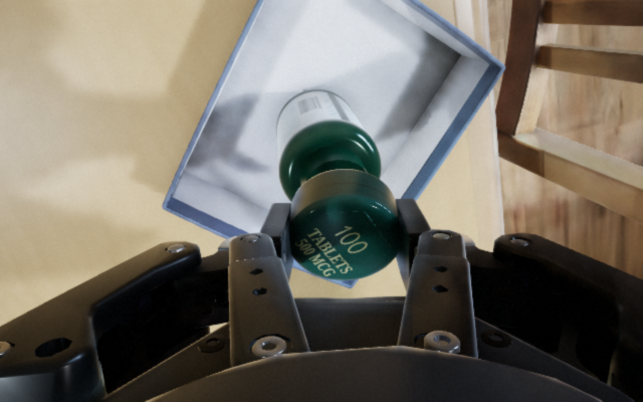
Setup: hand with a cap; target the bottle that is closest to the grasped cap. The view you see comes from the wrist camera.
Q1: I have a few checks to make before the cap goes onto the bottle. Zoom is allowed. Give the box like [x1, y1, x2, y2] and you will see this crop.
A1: [230, 70, 460, 300]
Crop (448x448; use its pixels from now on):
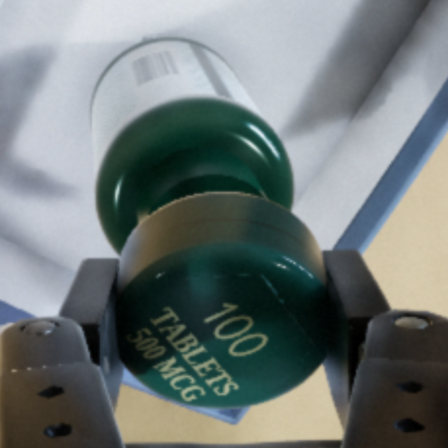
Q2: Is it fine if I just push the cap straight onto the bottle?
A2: No. Swing the cap's tail end 9.9° to the right and 10.8° nearer to the camera, pivoting on its leading end. Move the cap 5.9 mm further from the camera. Then guide it straight on.
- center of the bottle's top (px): x=210, y=239
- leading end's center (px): x=220, y=274
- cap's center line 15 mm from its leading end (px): x=223, y=328
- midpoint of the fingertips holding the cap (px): x=220, y=304
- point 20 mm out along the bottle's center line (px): x=223, y=279
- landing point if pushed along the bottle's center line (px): x=201, y=216
